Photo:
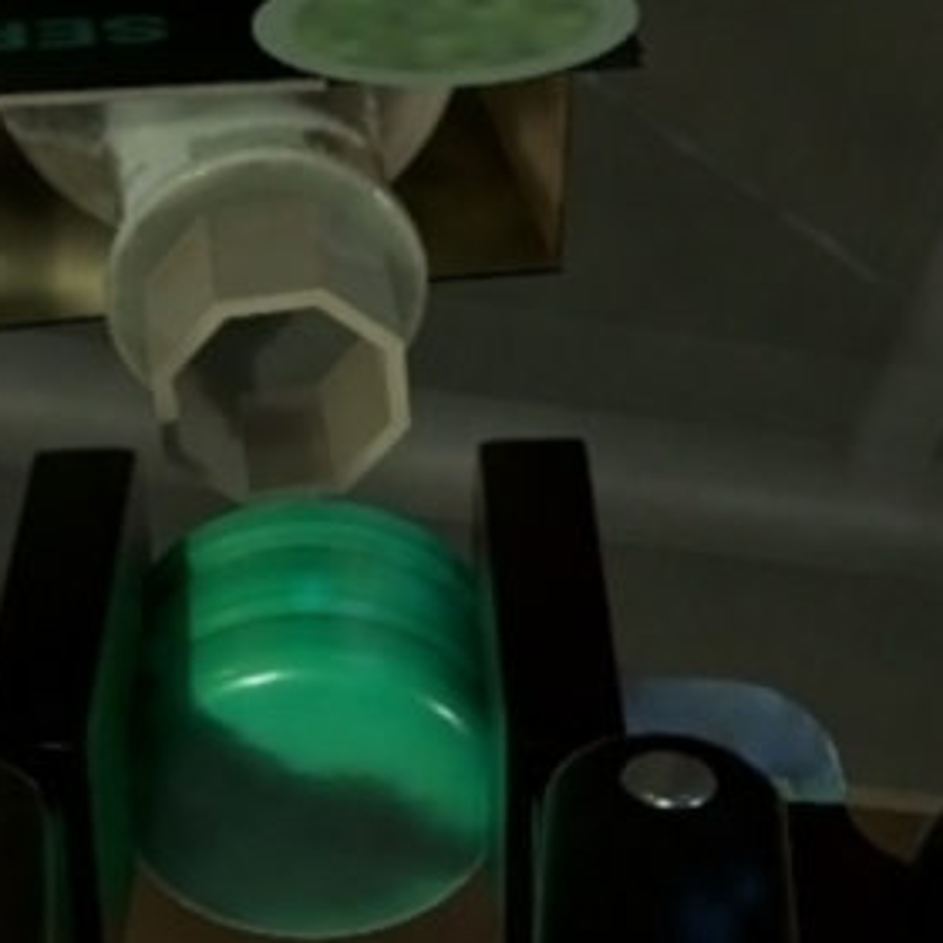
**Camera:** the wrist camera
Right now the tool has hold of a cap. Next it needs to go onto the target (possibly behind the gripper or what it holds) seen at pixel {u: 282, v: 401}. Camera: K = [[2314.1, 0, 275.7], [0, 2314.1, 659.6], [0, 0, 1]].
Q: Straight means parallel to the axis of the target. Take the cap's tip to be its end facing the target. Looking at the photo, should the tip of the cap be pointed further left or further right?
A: It should be pointed further left.
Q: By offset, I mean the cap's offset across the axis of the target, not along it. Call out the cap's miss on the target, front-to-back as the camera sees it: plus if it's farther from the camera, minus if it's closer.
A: +2.9 mm
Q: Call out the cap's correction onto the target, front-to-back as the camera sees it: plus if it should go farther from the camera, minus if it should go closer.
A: -2.9 mm
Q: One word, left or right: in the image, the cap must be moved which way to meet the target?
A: right
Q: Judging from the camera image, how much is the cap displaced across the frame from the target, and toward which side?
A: 0.7 mm toward the left
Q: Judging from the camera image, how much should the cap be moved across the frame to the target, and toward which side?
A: 0.7 mm toward the right
